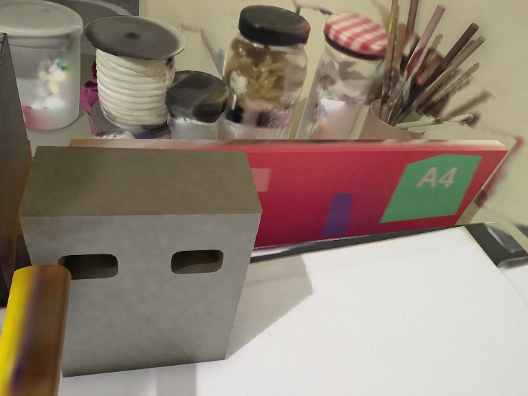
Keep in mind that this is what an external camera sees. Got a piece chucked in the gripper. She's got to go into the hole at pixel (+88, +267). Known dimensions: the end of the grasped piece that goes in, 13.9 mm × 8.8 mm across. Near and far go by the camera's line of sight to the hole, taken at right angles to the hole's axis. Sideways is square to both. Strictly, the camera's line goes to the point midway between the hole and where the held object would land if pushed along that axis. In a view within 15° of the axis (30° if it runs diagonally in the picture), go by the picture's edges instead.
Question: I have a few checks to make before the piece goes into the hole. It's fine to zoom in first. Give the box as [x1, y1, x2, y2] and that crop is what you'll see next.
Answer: [0, 86, 310, 396]
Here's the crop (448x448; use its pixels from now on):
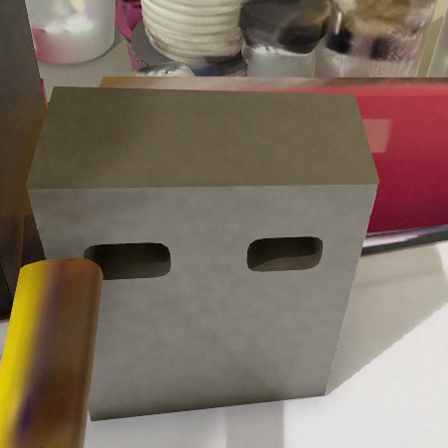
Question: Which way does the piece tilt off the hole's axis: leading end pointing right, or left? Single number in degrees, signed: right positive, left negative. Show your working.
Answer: Leading end at (64, 264)
30 mm back along its center line: (39, 425)
If it were straight, that would be at (34, 415)
The difference has a component of 5.1 px right
At about 6.97 px/mm, that's 5.1 / 6.97 = 0.7 mm
Its rear end leans asin(0.7 / 30) = 1° that way, so its leading end points left
Answer: -1
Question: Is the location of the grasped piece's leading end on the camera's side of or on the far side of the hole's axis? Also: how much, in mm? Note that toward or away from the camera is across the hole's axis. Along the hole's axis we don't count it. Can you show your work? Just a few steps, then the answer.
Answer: Leading end at (64, 264), hole at (128, 261)
Gap along the axis ≈ 6.7 mm
Pushed straight in, it lands at (69, 238)
Its miss has a component of 19.3 px towards the camera
Scale that way ≈ 3.07 px/mm
Offset = 19.3 / 3.07 = 6.3 mm
Answer: camera's side, 6.3 mm
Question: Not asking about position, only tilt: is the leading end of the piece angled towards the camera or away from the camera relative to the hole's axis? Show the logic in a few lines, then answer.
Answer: Leading end at (64, 264)
30 mm back along its center line: (39, 425)
If it were straight, that would be at (34, 415)
The difference has a component of 12.2 px away from the camera
At about 2.9 px/mm, that's 12.2 / 2.9 = 4.2 mm
Its rear end leans asin(4.2 / 30) = 8° that way, so its leading end points towards the camera
Answer: towards
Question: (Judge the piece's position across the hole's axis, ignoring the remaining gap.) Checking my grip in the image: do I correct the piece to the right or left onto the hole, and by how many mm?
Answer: Right, 11.8 mm
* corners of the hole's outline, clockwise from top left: (80, 245), (169, 241), (171, 276), (88, 281)
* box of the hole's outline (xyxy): [80, 241, 171, 281]
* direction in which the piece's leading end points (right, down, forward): [-0.17, -0.78, 0.60]
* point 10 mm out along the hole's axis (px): (124, 300)
